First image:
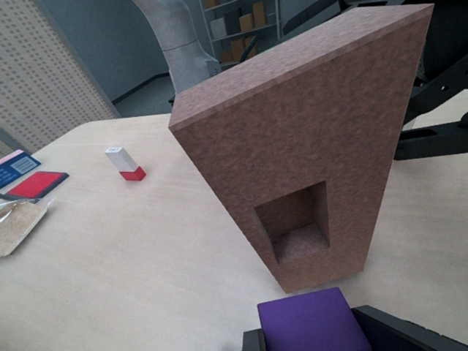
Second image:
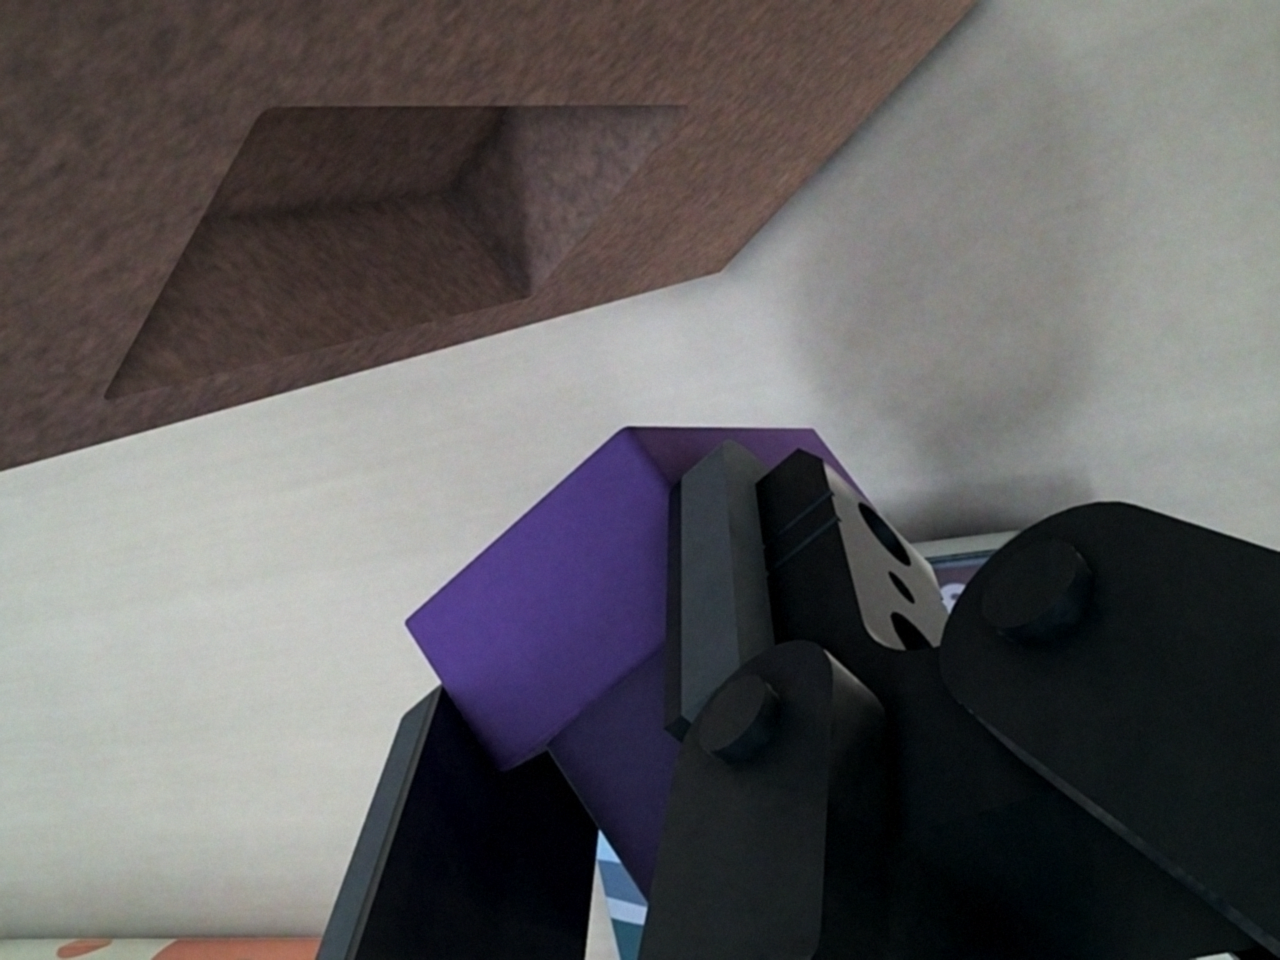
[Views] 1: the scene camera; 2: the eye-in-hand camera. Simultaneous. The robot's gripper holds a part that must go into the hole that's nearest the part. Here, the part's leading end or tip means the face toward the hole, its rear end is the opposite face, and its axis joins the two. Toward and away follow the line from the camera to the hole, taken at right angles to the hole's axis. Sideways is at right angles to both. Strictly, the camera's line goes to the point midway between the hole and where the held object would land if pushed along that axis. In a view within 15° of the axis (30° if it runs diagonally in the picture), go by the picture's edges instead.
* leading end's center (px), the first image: [295, 324]
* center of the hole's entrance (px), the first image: [296, 232]
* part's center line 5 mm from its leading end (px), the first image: [299, 337]
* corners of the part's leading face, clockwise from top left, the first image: [256, 303], [339, 286], [320, 337], [265, 349]
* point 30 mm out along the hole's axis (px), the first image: [327, 299]
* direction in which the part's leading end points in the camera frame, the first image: [-0.12, -0.55, 0.82]
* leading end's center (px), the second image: [640, 509]
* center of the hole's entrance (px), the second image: [439, 231]
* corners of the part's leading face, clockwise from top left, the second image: [398, 624], [623, 424], [814, 426], [651, 560]
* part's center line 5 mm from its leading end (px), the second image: [664, 542]
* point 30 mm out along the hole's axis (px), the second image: [627, 464]
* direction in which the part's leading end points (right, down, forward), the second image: [-0.57, -0.79, 0.23]
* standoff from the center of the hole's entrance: 31.4 mm
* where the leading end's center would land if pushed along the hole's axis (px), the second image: [482, 312]
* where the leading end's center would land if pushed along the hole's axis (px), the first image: [274, 258]
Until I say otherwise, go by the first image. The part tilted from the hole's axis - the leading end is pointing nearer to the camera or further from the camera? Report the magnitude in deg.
6.8° further
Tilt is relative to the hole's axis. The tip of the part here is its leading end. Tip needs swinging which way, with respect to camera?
Toward the camera.
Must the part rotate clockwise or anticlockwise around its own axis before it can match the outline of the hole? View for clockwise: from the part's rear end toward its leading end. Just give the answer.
anticlockwise
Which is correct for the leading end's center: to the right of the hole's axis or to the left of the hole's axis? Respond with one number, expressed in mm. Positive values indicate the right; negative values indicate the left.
-16.7
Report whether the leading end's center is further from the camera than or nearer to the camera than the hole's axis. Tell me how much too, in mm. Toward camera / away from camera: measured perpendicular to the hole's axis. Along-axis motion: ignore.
22.0 mm further
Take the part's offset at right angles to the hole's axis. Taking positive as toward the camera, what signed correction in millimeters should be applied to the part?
+22.0 mm
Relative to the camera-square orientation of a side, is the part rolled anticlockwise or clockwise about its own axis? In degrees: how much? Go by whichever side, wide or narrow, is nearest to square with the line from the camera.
8.1° clockwise
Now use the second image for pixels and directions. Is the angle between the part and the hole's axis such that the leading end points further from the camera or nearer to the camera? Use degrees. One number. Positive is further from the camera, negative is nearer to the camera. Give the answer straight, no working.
6.0
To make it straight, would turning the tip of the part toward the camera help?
Yes
